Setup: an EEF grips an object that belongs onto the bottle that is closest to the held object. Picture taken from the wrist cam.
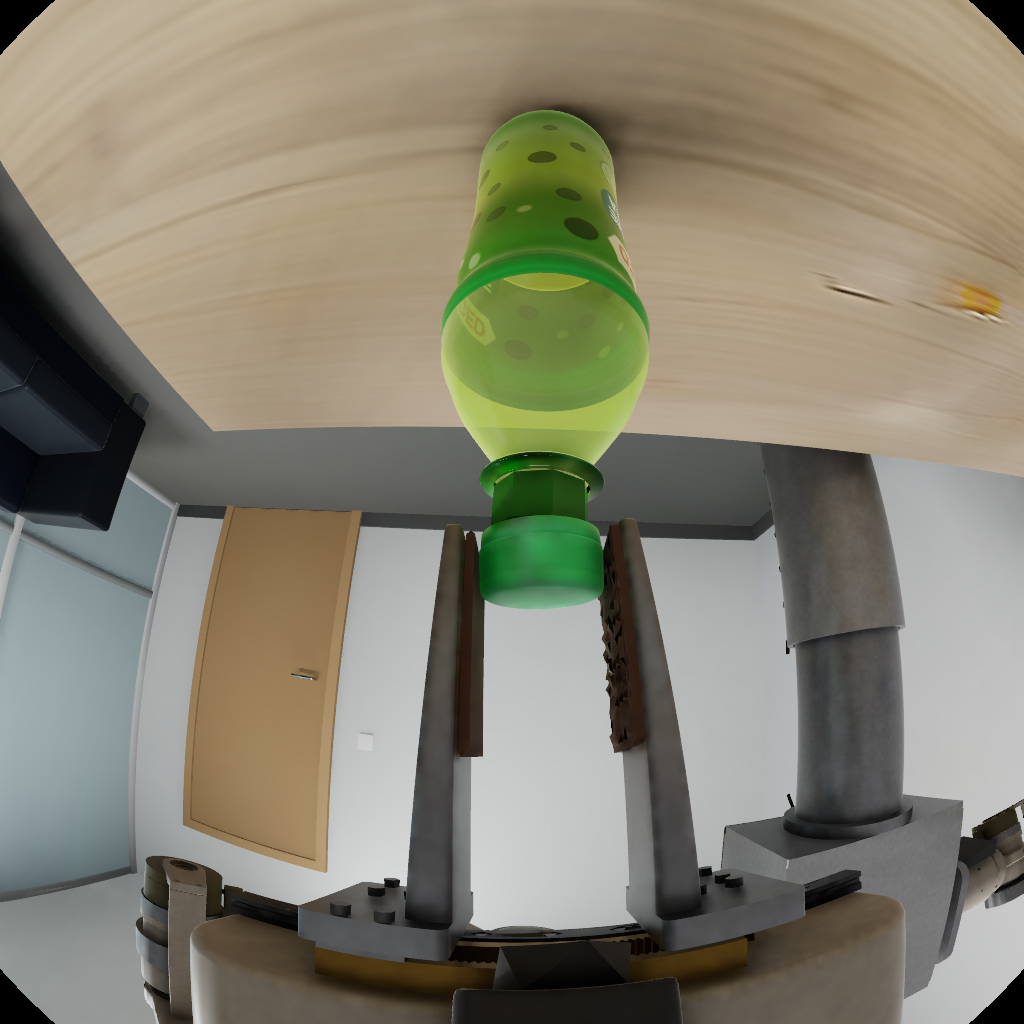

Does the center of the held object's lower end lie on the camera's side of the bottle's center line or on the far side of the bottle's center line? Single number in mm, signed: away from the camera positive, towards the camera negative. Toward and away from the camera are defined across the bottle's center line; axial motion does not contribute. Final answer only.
-0.5
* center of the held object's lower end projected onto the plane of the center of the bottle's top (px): (540, 532)
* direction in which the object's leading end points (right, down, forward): [-0.01, -0.92, 0.39]
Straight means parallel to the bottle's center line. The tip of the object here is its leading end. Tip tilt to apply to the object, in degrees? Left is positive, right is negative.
-4°
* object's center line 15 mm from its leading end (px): (542, 597)
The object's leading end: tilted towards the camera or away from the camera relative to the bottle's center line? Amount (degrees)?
0 deg
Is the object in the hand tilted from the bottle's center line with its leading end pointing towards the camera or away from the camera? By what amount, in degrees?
0 deg
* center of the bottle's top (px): (540, 533)
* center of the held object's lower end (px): (540, 537)
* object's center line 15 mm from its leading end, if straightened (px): (538, 597)
